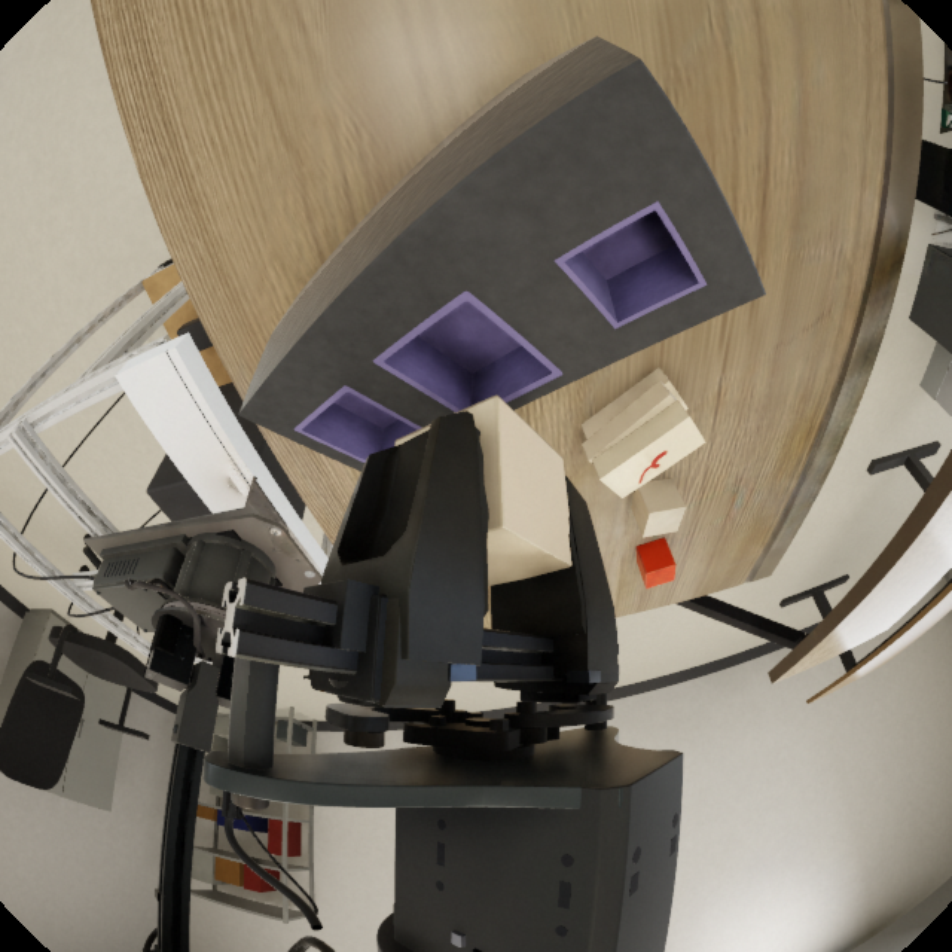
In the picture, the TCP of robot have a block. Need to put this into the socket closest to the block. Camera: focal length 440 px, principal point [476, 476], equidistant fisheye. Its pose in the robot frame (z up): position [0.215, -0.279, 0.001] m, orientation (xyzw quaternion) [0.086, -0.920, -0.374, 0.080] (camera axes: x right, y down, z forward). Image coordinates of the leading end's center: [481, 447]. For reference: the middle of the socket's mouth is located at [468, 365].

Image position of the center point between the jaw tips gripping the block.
[487, 463]
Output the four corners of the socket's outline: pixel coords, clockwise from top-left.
[382, 361], [466, 299], [553, 372], [469, 415]
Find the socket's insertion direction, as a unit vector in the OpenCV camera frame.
[0.04, -0.89, 0.46]
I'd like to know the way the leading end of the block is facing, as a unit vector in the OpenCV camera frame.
[-0.01, -0.87, 0.49]
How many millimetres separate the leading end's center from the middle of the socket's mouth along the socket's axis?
25.9 mm
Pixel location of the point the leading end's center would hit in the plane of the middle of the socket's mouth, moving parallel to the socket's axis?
[485, 366]
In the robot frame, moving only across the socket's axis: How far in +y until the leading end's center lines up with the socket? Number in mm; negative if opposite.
1.1
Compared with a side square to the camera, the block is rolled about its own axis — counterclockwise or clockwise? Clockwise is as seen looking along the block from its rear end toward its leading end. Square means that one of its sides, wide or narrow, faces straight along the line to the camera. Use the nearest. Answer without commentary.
counterclockwise
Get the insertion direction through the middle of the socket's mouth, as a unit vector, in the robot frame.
[-0.05, -0.32, -0.95]
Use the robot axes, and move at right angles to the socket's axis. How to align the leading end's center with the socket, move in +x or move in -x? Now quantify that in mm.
+x, 4.5 mm
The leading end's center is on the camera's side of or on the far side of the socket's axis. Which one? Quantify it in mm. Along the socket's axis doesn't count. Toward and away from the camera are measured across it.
camera's side, 0.4 mm
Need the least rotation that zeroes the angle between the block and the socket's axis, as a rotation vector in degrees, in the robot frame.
[-2, 2, -1]
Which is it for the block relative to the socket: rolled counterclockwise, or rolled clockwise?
clockwise
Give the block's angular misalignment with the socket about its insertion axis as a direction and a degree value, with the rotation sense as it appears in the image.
clockwise 8.0 deg
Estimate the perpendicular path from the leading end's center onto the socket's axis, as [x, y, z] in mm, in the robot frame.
[4.5, 1.1, -0.6]
